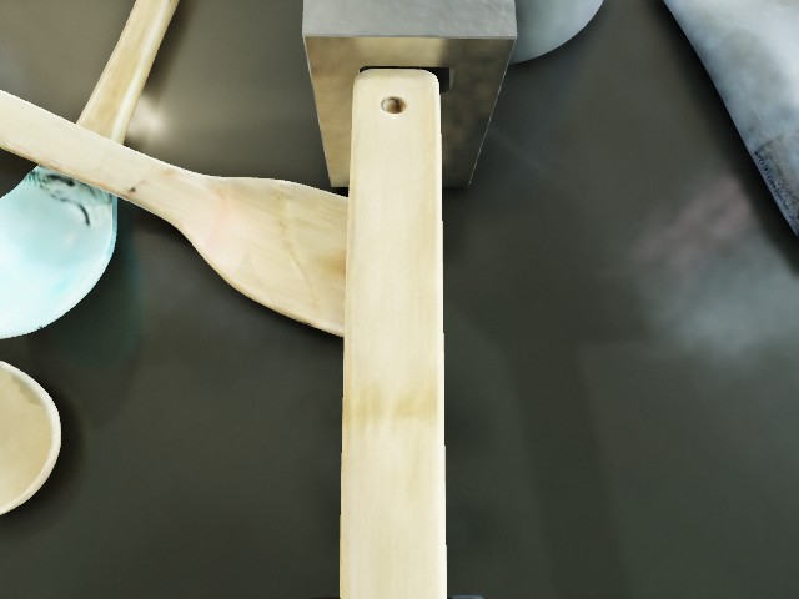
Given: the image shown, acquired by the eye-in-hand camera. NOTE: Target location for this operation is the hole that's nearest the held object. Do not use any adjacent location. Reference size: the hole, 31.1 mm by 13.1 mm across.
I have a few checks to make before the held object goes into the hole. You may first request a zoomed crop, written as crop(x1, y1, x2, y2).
crop(170, 0, 660, 490)
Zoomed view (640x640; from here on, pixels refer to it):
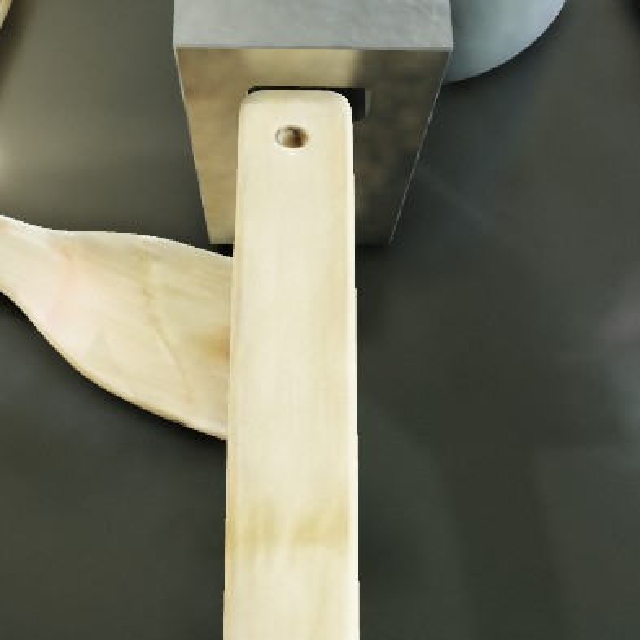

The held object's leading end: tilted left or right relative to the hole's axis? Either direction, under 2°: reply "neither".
neither

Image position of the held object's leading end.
(295, 98)

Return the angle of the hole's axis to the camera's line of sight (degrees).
53°

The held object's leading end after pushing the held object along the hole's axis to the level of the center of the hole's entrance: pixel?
(295, 90)

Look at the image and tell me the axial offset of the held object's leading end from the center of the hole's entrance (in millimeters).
2.2 mm

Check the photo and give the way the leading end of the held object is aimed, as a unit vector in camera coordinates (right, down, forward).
[0.00, -0.89, 0.45]

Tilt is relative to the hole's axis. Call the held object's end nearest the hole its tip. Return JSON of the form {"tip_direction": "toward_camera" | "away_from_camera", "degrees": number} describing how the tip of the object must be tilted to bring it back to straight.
{"tip_direction": "toward_camera", "degrees": 11}

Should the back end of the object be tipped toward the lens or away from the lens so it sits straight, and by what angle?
Away from the lens, 11°

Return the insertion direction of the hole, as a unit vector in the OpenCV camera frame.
[-0.01, -0.96, 0.27]

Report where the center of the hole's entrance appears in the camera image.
(307, 104)

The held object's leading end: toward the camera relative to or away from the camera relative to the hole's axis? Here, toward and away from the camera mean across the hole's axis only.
Toward

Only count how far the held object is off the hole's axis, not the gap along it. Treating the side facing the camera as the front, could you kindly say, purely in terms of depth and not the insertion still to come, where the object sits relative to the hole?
In front of it

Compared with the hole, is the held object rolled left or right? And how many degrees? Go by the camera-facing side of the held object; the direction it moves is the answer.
Left, 1°

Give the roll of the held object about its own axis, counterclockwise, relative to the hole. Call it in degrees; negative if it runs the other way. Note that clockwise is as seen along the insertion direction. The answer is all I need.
1
